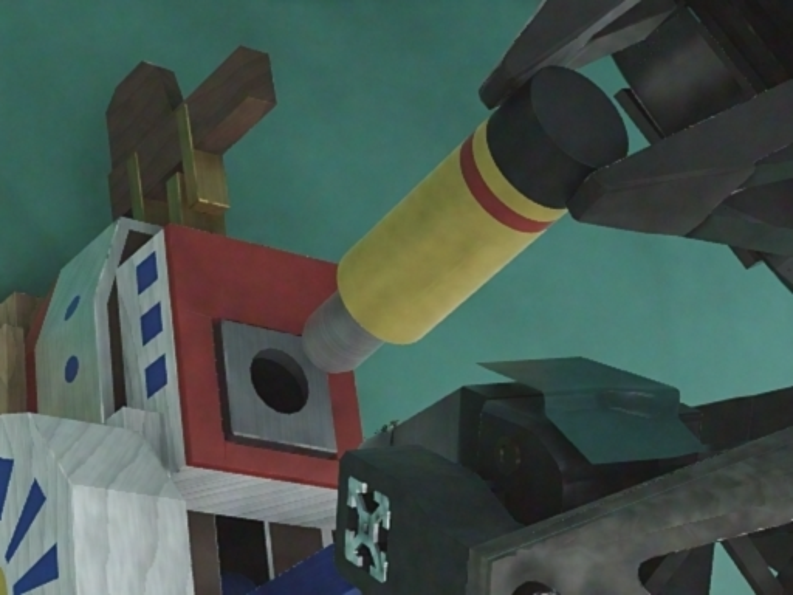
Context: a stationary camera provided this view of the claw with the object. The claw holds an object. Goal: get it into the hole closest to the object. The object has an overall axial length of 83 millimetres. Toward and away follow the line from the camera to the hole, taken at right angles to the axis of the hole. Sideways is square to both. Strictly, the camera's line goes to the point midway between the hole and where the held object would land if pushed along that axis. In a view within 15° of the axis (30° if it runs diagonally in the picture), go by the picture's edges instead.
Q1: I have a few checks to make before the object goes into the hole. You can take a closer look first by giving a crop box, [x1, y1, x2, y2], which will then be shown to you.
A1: [220, 200, 530, 510]
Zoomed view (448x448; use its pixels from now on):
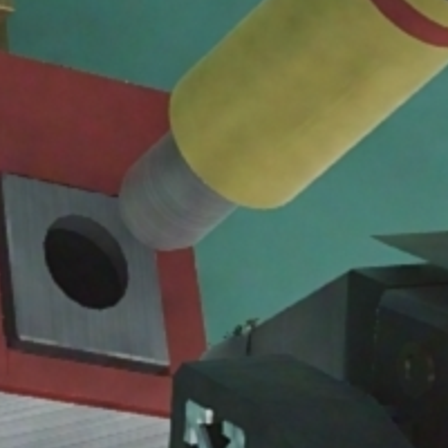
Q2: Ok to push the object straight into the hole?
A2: Not yet. Tilt the object's back end 5° toward the bottom of the picture, pivoting on its leading end. Shift the object 2.8 mm nearer to the camera. Then slide it straight in.
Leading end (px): [153, 214]
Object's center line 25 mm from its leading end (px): [253, 123]
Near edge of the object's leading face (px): [127, 233]
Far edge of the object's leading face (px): [178, 196]
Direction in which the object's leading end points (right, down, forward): [-0.56, 0.50, 0.66]
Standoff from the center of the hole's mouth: 13.6 mm
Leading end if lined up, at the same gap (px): [141, 222]
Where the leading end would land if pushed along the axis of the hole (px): [98, 254]
